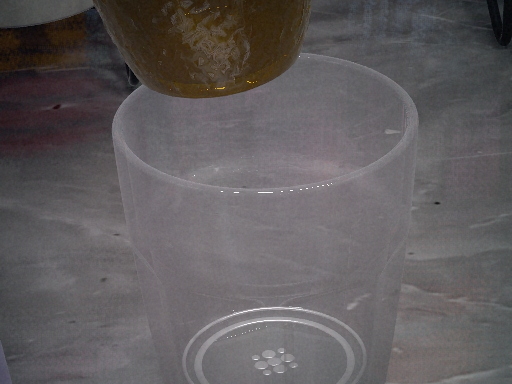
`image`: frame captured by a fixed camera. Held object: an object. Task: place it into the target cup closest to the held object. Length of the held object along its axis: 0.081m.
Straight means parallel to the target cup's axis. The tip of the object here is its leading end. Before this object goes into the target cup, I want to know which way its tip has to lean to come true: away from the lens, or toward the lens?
Toward the lens
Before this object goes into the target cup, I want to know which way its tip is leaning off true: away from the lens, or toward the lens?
Away from the lens
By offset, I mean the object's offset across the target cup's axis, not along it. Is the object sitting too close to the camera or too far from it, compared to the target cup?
Too far
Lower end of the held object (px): (218, 56)
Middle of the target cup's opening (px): (264, 116)
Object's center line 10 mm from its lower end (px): (212, 25)
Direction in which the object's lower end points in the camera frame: [0.14, 0.83, 0.54]
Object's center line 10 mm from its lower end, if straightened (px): (216, 24)
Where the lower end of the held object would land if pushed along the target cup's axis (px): (219, 78)
